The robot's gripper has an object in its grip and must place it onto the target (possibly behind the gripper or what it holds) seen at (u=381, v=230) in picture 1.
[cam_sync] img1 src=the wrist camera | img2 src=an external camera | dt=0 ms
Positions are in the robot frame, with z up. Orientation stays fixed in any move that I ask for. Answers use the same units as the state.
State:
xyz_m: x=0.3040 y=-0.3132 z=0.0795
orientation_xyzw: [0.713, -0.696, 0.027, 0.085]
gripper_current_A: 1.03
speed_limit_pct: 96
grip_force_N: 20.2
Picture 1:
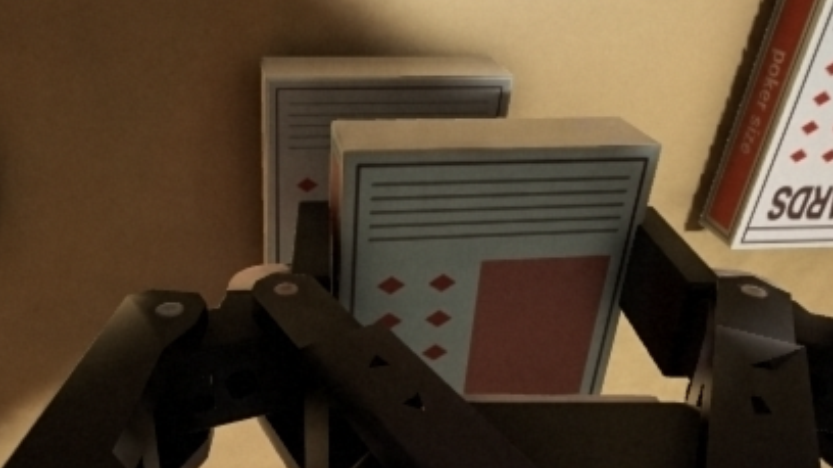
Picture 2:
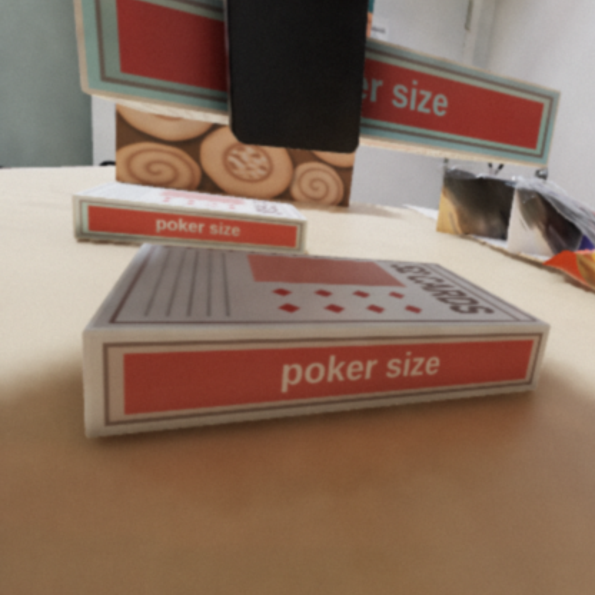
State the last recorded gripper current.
1.03 A

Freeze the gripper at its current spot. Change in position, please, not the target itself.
x=0.0000 y=0.0000 z=0.0000
